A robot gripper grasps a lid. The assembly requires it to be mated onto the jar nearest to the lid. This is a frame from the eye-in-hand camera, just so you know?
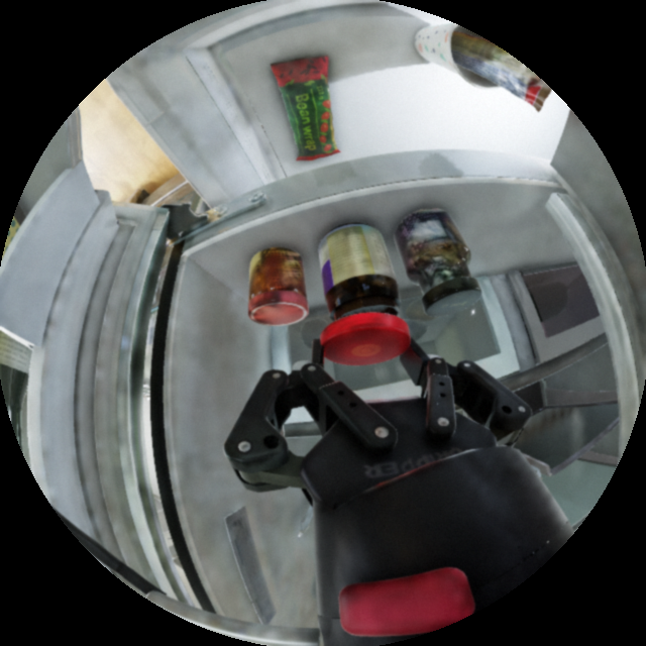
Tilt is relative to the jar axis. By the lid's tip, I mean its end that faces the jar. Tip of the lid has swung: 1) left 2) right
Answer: 2

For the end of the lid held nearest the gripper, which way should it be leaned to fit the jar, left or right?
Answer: right

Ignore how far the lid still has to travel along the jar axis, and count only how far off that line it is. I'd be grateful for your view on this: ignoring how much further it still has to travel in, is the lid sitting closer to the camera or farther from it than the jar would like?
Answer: closer

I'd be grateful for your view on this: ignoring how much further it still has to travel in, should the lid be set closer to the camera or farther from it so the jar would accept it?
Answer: farther

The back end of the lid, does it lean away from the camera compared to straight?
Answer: No

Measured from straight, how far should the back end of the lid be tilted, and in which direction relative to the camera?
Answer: 11°, away from the camera

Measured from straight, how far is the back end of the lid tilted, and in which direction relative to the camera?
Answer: 11°, toward the camera

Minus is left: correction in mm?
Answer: 4.5 mm

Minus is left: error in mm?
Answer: -4.5 mm

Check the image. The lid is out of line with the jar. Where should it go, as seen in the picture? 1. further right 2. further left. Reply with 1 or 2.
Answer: 1
